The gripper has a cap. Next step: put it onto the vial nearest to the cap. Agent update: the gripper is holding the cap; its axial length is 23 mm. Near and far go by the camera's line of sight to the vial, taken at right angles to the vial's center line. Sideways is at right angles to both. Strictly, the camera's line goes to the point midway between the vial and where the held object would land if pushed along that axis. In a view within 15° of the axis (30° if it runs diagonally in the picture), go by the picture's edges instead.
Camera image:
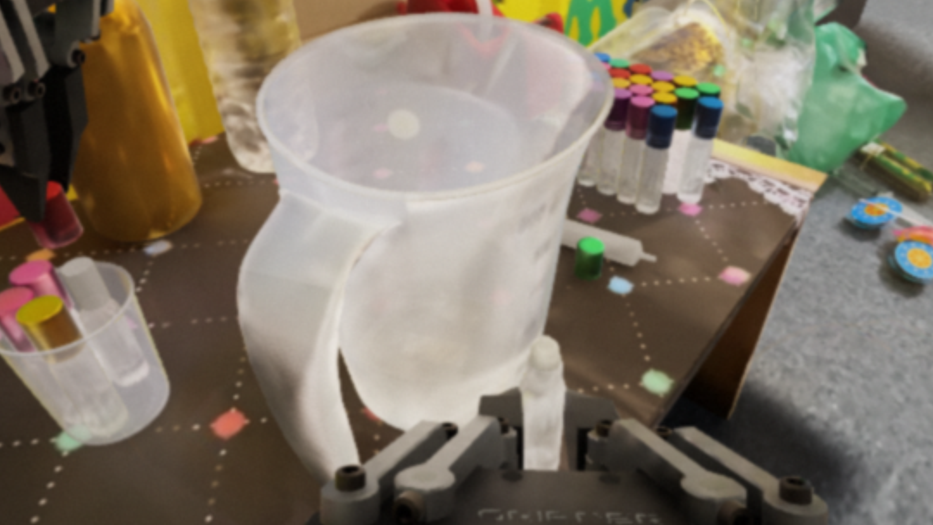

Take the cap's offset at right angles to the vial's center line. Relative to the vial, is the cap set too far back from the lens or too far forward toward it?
Too far back from the lens, 6.1 mm.

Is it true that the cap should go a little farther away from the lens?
No

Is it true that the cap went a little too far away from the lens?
Yes
